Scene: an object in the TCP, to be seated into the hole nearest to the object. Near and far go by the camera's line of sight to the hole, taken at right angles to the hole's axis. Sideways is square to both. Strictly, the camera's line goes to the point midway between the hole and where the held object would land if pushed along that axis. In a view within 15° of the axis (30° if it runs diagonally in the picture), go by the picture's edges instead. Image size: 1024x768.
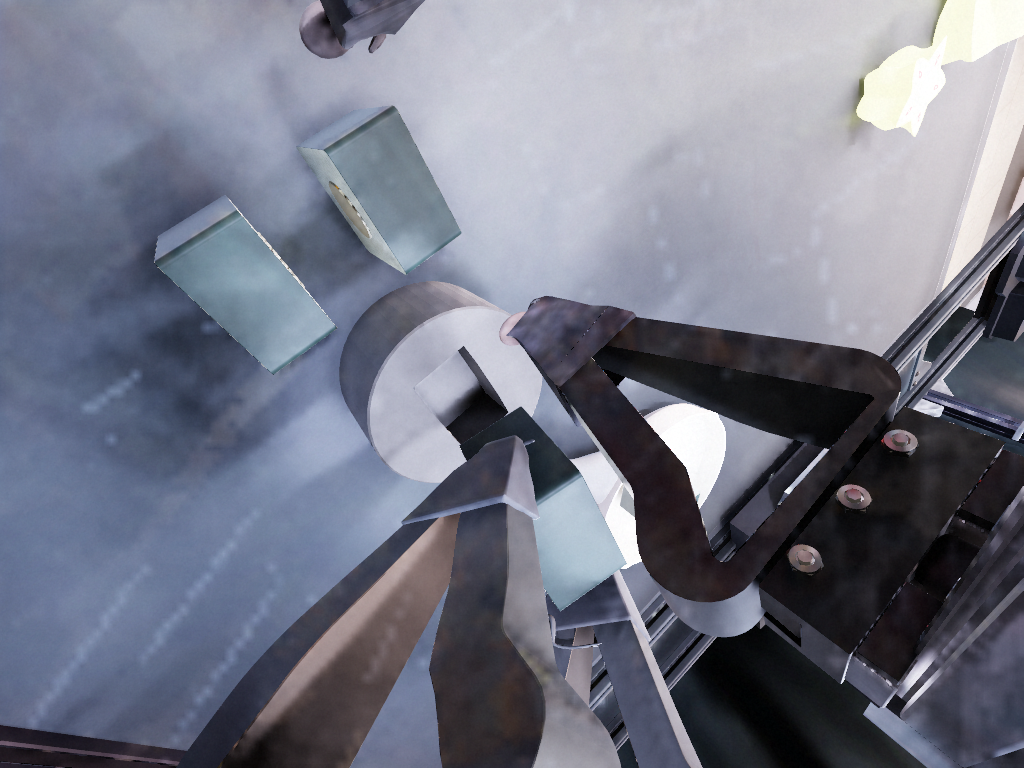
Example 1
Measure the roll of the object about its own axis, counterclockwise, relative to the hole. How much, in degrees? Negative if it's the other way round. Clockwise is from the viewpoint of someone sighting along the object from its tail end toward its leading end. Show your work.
Across its leading end, its midline runs from [486, 485] to [543, 448]
Matched to the hole, that would run from [487, 487] to [542, 446]
So it's rolled about 5° clockwise
Final answer: -5
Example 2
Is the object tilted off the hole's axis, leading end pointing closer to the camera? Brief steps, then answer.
Leading end at [515, 466]
30 mm back along its center line: [557, 529]
If it were straight, that would be at [579, 530]
The difference has a component of 13.1 px closer to the camera
At about 2.07 px/mm, that's 13.1 / 2.07 = 6.3 mm
Its tail end leans asin(6.3 / 30) = 12° that way, so its leading end points farther from the camera
Final answer: no
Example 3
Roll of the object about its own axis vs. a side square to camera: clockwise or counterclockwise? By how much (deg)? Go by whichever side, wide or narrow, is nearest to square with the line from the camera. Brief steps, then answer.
Across its leading end, its midline runs from [486, 485] to [543, 448]
Square to the camera, that would run from [486, 486] to [543, 447]
So it's rolled about 2° clockwise
Final answer: 2° clockwise
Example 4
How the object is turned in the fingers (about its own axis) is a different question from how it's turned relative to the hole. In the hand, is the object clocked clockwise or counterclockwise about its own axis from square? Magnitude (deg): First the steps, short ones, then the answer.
Across its leading end, its midline runs from [486, 485] to [543, 448]
Square in the fingers, that would run from [488, 488] to [541, 445]
So it's rolled about 7° clockwise
Final answer: 7° clockwise
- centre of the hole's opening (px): [465, 401]
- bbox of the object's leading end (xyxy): [457, 403, 564, 523]
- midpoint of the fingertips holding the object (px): [538, 491]
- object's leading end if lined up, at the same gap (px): [522, 454]
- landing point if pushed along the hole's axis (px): [459, 411]
